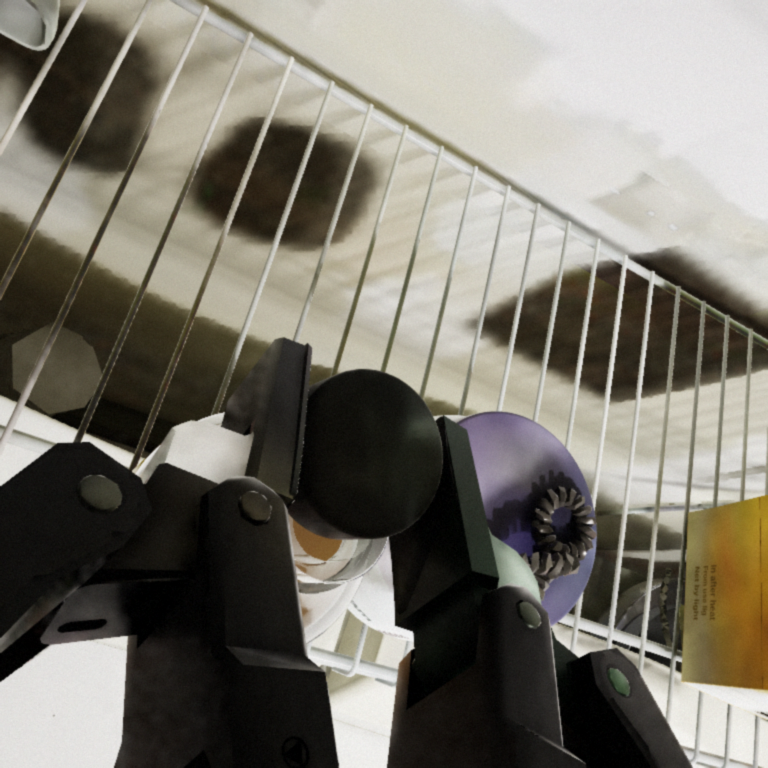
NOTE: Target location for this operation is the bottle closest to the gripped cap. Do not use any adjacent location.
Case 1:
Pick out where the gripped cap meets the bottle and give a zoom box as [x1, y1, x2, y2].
[70, 170, 470, 570]
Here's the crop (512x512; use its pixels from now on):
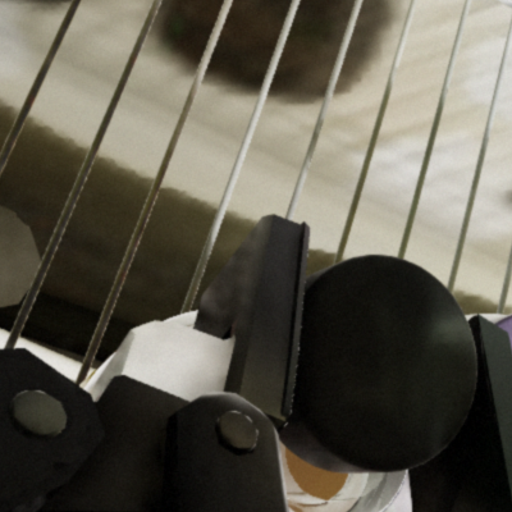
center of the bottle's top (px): (344, 448)
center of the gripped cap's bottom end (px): (349, 368)
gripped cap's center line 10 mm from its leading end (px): (381, 361)
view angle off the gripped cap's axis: 27°
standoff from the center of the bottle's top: 9.8 mm
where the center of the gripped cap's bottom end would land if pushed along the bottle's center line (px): (324, 376)

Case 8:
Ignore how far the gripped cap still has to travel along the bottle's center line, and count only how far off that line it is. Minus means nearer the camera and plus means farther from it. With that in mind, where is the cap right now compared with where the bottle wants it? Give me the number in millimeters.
-1.0 mm

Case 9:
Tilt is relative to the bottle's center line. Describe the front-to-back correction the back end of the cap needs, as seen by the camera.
Leaning toward the camera

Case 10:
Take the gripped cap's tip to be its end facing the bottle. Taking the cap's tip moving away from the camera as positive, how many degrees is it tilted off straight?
-3°

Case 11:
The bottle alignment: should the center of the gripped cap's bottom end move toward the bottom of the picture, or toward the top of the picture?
down

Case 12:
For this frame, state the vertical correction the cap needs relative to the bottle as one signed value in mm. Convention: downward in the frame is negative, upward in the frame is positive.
-11.6 mm

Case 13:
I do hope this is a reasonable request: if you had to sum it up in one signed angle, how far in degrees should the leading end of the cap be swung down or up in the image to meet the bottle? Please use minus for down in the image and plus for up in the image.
-2°
